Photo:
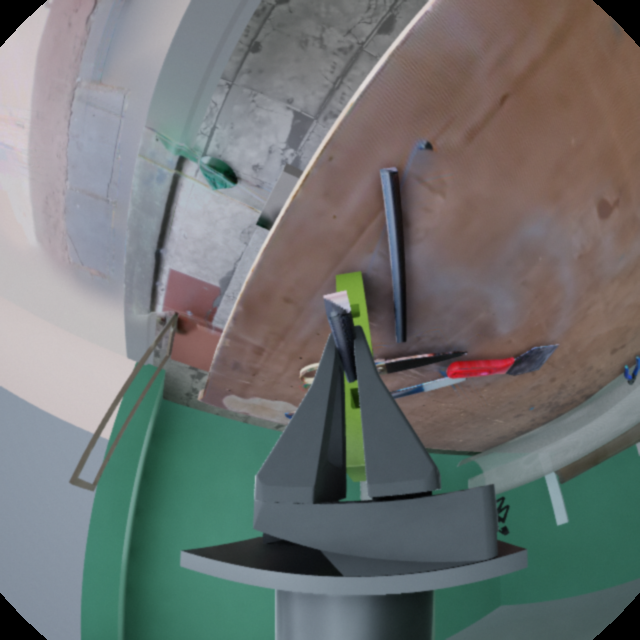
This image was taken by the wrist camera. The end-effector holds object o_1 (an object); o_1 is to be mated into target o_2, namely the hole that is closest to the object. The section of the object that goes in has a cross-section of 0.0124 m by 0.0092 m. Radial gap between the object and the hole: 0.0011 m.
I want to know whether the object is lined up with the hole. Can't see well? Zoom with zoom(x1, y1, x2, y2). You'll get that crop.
zoom(300, 300, 430, 430)
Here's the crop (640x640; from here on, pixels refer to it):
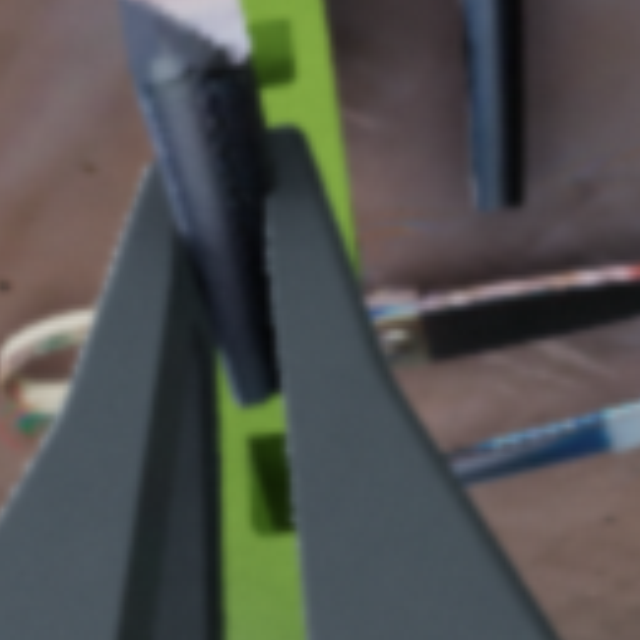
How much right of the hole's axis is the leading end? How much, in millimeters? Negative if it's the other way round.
0.6
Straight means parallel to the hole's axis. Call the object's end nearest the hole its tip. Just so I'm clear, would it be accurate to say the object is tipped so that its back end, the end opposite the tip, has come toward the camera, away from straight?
Yes
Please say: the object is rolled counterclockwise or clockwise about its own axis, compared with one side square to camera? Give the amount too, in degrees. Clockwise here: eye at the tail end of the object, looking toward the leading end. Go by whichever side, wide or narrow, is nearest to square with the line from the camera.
2° clockwise
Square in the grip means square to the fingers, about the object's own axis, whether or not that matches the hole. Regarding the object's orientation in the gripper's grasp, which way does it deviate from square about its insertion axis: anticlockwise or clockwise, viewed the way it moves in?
Anticlockwise
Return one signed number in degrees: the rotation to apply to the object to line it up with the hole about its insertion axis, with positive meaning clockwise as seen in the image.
6
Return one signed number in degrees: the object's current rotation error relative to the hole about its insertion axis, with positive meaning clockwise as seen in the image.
-6
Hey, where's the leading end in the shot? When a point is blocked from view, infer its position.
(267, 355)
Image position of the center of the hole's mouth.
(293, 481)
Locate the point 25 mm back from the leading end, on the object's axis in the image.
(236, 231)
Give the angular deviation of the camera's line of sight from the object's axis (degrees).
29
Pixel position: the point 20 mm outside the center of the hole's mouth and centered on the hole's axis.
(274, 407)
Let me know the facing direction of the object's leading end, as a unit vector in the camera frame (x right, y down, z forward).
[0.21, 0.62, 0.76]
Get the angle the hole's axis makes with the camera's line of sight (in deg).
26
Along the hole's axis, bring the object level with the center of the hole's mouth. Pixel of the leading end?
(297, 480)
